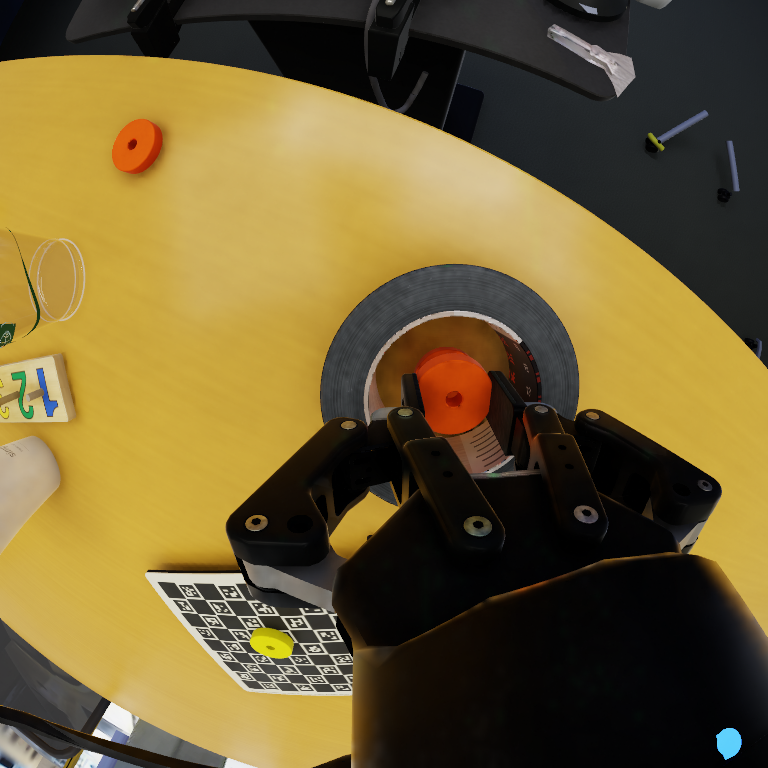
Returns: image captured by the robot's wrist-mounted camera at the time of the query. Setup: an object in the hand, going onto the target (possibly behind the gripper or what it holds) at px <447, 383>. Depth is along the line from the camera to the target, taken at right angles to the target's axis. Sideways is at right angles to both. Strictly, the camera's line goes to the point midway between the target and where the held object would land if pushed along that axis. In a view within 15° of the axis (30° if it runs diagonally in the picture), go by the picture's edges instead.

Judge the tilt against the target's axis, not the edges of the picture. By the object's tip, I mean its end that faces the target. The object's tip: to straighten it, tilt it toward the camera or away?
Away, by 9°.
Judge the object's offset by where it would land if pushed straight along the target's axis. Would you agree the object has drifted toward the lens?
Yes
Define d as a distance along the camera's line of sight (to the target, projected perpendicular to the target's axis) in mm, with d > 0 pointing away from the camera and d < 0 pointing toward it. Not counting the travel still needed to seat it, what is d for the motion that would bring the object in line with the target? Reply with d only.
5.2
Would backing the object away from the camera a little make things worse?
No
